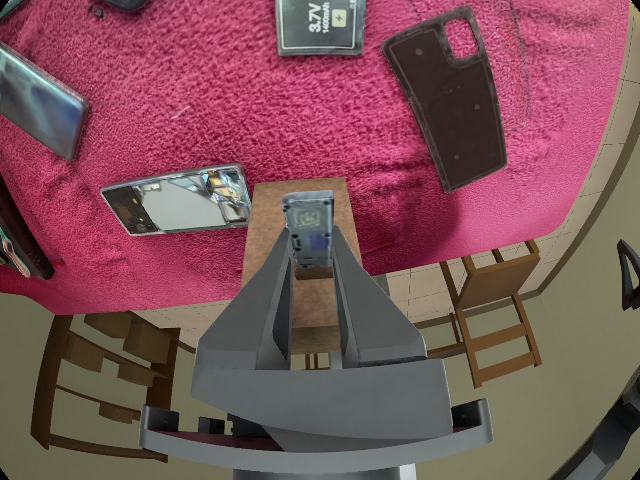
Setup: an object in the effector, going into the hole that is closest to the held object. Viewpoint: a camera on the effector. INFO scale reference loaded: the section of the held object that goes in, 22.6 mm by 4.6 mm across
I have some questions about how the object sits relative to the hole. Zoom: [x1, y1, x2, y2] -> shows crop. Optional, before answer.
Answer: [240, 150, 400, 310]
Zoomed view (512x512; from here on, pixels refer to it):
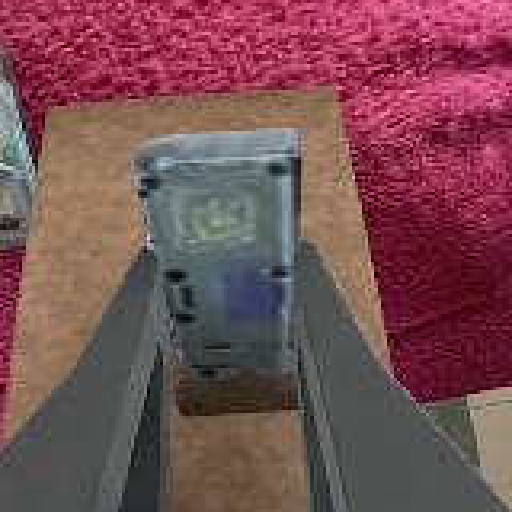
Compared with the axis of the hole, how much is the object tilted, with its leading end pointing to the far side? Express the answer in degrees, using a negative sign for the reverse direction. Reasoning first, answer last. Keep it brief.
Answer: If it were straight, the object would be seen about 34° from end-on
It's seen about 26° from end-on
Its back end leans 34 - 26 = 8° to the near side, so its leading end points to the far side
So: 8
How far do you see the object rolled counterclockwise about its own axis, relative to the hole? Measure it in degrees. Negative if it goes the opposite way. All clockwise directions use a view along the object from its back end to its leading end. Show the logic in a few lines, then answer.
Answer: Across its leading end, its midline runs from (191, 372) to (286, 367)
Matched to the hole, that would run from (191, 373) to (286, 366)
So it's rolled about 2° clockwise
So: -2
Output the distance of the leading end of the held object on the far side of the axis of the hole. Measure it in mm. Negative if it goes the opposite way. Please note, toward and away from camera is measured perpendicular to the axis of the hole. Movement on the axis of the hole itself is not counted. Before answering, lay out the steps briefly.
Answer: Leading end at (238, 370), hole at (242, 394)
Gap along the axis ≈ 4.9 mm
Pushed straight in, it lands at (239, 383)
Its miss has a component of 10.3 px to the far side
Scale that way ≈ 4.3 px/mm
Offset = 10.3 / 4.3 = 2.4 mm
So: 2.4
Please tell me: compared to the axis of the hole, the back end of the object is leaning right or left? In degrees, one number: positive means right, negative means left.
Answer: -1
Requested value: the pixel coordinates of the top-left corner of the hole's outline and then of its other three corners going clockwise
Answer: (173, 379), (308, 370), (313, 408), (173, 418)
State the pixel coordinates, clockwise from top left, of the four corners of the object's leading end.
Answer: (191, 361), (285, 357), (286, 378), (191, 383)
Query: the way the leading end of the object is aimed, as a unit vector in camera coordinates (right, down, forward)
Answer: [0.04, 0.51, 0.86]
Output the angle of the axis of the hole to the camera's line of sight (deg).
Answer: 32 degrees
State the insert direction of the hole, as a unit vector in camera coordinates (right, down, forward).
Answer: [0.03, 0.63, 0.78]
